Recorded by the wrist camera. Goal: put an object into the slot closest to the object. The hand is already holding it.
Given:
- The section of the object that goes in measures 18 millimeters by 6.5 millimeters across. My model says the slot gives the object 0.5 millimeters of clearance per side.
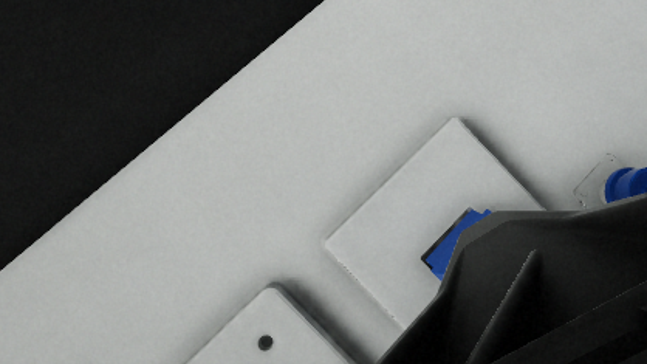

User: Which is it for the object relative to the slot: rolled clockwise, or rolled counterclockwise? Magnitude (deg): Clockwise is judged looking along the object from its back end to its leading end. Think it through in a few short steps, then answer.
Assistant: Across its leading end, its midline runs from (433, 267) to (479, 217)
Matched to the slot, that would run from (432, 267) to (480, 217)
So it's rolled about 1° counterclockwise
=> Counterclockwise, 1°
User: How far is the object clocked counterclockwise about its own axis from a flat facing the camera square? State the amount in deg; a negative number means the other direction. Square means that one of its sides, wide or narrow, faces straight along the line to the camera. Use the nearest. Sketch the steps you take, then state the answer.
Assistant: Across its leading end, its midline runs from (433, 267) to (479, 217)
Square to the camera, that would run from (438, 271) to (475, 213)
So it's rolled about 11° clockwise
=> -11
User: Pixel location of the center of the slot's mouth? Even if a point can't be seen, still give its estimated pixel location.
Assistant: (454, 241)
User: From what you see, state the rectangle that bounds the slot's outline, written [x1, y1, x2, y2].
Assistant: [419, 206, 489, 278]
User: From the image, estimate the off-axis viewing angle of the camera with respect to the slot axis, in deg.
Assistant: 11°
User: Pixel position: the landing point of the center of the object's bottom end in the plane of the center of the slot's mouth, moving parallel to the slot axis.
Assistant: (453, 241)
